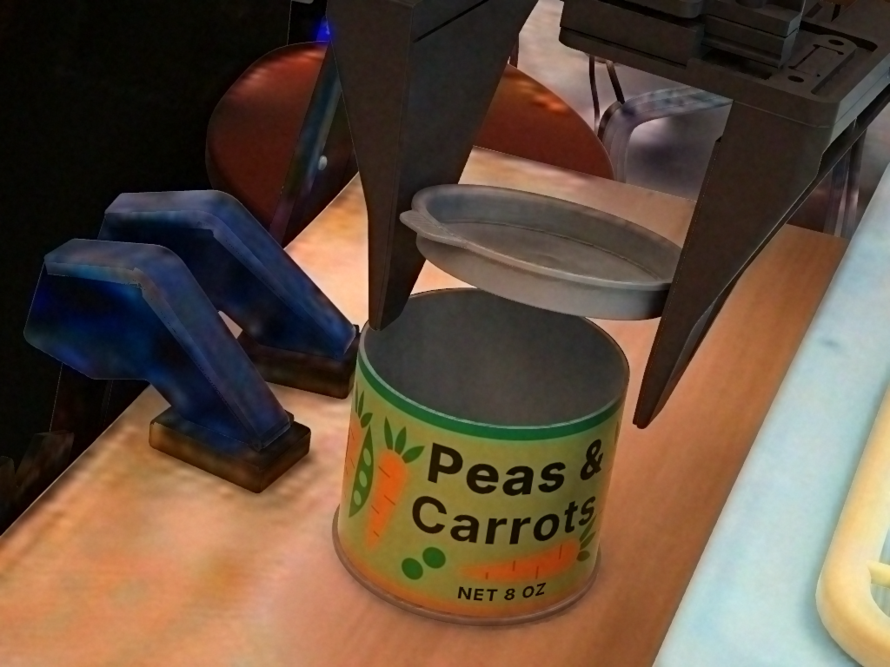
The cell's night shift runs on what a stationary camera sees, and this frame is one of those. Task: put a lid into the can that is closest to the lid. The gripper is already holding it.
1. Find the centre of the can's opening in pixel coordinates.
(494,354)
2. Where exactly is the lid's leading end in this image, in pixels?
(544,272)
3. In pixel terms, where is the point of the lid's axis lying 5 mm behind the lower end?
(550,251)
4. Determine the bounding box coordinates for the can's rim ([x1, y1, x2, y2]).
[364, 290, 624, 425]
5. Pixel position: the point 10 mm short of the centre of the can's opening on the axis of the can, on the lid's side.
(500,317)
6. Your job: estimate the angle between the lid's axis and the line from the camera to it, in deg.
75.0 degrees
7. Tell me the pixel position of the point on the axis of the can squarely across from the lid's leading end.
(510,252)
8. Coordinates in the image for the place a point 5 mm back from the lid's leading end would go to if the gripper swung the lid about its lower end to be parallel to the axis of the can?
(547,252)
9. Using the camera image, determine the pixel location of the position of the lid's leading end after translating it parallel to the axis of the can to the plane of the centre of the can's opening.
(528,375)
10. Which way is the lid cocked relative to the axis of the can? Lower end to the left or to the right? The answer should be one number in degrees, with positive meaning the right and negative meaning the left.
-5.4
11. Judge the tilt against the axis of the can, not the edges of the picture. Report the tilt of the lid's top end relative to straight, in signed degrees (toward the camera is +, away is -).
-12.7°
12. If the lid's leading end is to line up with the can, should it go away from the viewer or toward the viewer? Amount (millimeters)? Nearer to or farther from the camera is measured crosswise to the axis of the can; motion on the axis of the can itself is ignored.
Away, 7.0 mm
